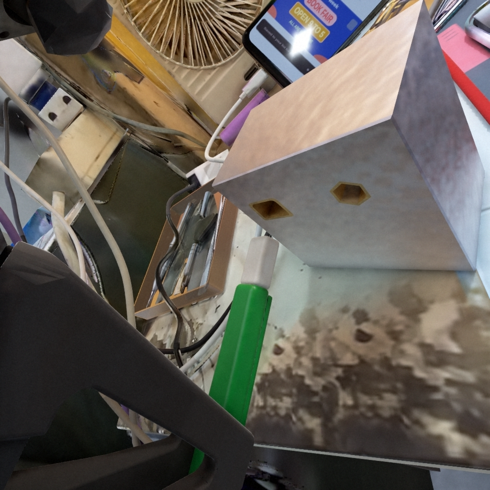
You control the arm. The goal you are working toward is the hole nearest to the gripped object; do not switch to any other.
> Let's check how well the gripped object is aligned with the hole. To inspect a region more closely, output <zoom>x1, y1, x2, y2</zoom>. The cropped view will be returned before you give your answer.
<zoom>150, 150, 360, 360</zoom>
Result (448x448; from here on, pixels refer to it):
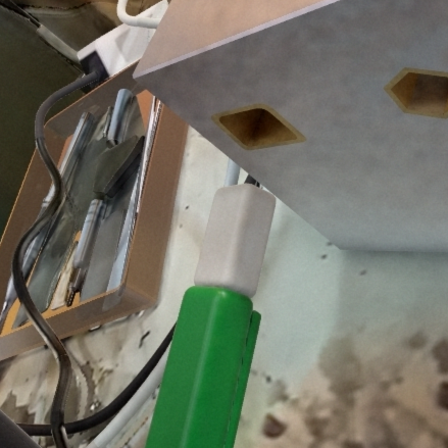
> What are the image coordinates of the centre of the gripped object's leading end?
(246, 190)
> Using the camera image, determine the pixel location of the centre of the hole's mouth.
(255, 128)
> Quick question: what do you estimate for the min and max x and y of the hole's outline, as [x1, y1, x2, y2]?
[219, 108, 297, 146]
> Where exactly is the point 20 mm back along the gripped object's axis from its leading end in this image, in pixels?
(219, 309)
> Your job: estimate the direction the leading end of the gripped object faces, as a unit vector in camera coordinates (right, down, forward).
[0.24, -0.94, 0.24]
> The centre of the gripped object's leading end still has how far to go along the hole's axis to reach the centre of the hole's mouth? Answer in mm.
12 mm
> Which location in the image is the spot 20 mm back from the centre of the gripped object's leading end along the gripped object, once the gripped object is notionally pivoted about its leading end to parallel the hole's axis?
(201, 301)
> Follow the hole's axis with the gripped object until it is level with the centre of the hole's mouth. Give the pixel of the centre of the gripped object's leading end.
(270, 130)
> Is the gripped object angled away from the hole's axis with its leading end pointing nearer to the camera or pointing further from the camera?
nearer
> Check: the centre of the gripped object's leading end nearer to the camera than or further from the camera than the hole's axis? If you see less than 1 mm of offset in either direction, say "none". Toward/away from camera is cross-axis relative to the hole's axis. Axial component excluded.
nearer
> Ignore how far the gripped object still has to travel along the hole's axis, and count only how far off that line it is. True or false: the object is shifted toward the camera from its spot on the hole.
True
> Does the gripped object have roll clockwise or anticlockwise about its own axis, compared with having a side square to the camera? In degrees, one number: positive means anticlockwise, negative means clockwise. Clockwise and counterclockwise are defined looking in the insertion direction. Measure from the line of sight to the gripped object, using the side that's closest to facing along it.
-36
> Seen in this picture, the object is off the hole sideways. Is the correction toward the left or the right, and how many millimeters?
Toward the left, 3 mm
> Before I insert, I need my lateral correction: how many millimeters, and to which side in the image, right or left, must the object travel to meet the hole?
3 mm, left
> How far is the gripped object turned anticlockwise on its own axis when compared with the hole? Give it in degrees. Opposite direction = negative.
5
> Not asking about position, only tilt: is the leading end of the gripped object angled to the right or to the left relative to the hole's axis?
left
